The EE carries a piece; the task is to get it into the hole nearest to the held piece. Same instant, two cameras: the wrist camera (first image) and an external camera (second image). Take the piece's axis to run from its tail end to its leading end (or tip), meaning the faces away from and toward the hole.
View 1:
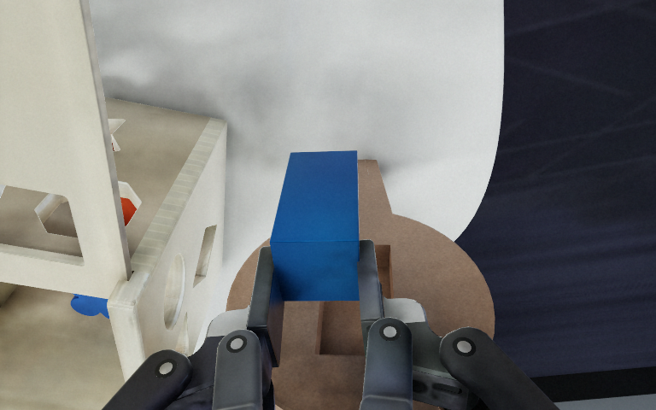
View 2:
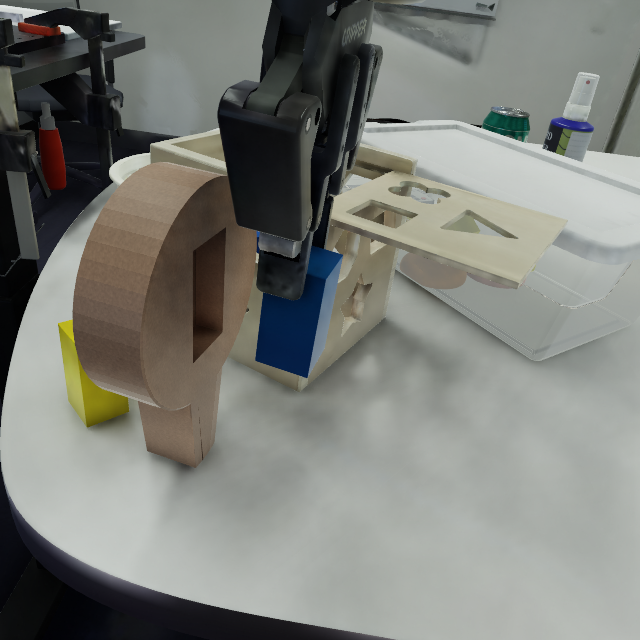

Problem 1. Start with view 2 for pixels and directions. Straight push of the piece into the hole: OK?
Not yet. Tilt the piece's tail end 2° up in the image, pivoting on its leading end. Shift the piece 6 mm down in the image and 12 mm closer to the camera. Then guide it straight in.
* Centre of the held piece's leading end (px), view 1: [324, 247]
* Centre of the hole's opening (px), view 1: [356, 293]
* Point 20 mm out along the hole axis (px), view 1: [356, 263]
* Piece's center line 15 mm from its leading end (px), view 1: [321, 218]
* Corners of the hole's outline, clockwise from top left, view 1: [325, 244], [390, 244], [397, 356], [314, 354]
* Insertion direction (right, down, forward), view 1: [0.06, 0.77, 0.63]
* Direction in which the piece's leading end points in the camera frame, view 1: [0.06, 0.80, 0.59]
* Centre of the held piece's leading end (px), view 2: [271, 300]
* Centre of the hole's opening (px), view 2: [209, 295]
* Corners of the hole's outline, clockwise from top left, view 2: [193, 251], [226, 226], [222, 332], [192, 363]
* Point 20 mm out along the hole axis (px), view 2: [245, 306]
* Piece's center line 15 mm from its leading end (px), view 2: [298, 309]
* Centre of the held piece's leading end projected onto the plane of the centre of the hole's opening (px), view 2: [221, 287]
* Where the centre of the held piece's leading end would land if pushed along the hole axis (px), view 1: [328, 290]
